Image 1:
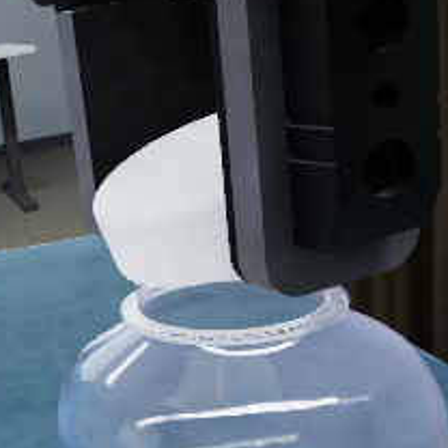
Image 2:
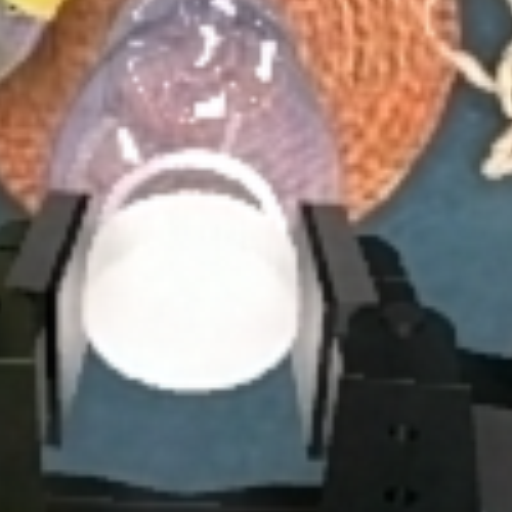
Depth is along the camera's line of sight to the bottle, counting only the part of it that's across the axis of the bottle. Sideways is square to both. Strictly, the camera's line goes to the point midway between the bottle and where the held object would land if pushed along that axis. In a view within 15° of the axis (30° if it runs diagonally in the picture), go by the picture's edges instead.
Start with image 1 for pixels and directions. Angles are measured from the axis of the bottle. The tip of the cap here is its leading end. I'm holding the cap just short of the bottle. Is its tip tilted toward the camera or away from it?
Away from the camera.
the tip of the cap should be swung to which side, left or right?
left
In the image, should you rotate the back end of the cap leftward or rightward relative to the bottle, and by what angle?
Rightward, 17°
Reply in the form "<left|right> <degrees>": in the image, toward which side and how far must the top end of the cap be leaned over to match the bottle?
right 17
